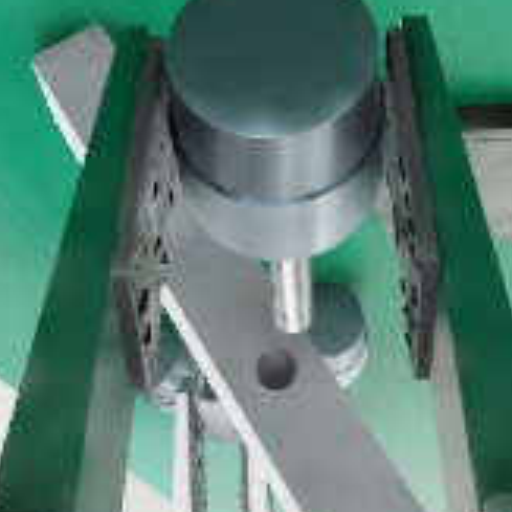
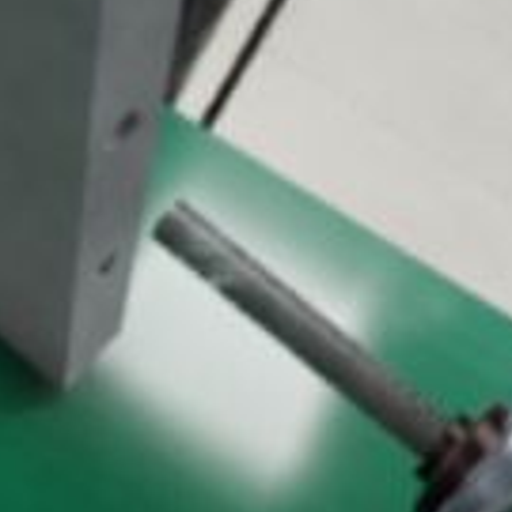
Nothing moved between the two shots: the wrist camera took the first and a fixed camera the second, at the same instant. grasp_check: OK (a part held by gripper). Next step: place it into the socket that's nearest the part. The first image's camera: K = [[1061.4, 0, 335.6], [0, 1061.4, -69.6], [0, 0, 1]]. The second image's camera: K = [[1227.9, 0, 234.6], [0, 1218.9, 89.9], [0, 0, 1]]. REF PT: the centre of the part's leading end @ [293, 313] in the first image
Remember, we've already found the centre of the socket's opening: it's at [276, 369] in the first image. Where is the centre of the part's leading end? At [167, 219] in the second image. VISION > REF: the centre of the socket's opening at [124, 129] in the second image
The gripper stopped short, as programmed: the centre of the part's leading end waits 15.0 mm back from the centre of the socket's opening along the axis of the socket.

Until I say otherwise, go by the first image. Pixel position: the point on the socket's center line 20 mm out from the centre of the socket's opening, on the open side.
[269, 332]
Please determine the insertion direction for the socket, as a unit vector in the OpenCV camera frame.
[0.02, 0.66, 0.75]
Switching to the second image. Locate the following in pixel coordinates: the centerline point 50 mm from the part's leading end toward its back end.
[424, 429]
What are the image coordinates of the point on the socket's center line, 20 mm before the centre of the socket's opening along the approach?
[220, 204]
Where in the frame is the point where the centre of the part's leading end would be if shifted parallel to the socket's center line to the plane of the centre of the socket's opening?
[96, 162]
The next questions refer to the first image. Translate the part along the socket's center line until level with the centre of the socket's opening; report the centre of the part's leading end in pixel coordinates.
[296, 341]
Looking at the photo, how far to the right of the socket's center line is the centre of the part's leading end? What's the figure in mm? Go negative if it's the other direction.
5.0
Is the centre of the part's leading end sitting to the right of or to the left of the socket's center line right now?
right
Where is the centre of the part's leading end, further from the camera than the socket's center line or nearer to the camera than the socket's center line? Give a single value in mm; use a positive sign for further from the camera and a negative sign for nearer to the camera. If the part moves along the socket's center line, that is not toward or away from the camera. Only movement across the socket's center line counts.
4.9
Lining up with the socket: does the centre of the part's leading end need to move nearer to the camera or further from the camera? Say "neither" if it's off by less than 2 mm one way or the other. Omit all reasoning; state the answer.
nearer
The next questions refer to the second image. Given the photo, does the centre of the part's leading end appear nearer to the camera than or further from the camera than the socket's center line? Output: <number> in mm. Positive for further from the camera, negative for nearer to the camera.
-0.7
